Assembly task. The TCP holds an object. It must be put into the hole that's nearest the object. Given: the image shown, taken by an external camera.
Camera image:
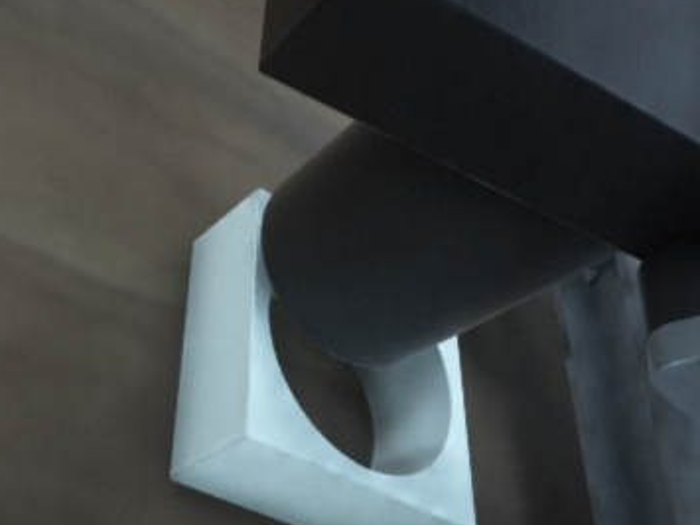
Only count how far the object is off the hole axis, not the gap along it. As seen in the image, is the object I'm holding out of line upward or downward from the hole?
upward

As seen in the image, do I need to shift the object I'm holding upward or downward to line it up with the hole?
downward

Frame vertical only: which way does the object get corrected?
Toward the bottom

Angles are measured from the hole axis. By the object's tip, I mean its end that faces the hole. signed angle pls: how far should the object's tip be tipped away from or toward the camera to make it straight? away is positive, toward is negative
-9°

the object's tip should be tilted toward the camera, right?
yes
